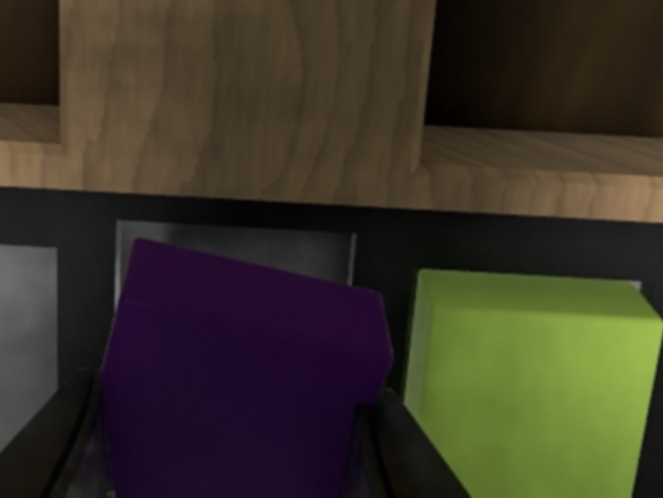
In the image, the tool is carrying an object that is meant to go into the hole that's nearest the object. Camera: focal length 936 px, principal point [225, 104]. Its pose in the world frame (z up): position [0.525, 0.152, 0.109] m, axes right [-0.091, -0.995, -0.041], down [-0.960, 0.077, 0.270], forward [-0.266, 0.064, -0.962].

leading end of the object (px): [228, 360]
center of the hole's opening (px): [230, 334]
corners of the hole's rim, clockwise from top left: [114, 219], [357, 232], [338, 442], [112, 428]
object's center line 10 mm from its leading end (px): [225, 425]
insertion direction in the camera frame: [0.04, -0.27, 0.96]
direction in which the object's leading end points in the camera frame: [0.04, -0.41, 0.91]
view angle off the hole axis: 30°
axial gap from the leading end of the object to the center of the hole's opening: 13.9 mm
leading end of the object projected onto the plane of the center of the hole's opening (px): [233, 302]

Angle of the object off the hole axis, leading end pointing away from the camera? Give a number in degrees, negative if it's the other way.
-8

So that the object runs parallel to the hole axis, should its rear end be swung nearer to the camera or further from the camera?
nearer

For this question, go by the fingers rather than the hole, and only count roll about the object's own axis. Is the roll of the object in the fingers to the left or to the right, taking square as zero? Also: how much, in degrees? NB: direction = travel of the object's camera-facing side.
right, 12°

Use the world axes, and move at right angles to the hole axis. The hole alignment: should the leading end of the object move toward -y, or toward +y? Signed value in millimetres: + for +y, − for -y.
+0.8

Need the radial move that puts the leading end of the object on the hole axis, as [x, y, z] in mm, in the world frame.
[-4.5, 0.8, 0.0]

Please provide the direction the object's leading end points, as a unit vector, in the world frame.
[0.14, -0.01, -0.99]

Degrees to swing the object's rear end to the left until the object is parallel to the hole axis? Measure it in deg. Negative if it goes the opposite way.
+1

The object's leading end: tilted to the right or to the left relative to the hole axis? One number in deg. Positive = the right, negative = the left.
-1

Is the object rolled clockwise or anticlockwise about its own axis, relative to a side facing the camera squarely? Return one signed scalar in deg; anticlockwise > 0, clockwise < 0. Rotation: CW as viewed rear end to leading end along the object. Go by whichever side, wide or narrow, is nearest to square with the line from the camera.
-12

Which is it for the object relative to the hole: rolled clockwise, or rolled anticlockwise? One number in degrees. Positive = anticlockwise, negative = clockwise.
-12

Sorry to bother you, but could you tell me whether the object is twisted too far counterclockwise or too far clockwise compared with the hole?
Clockwise

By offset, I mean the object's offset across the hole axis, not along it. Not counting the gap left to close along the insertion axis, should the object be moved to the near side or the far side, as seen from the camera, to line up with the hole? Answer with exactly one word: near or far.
far

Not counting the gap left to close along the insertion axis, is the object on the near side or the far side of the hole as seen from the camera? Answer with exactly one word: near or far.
near
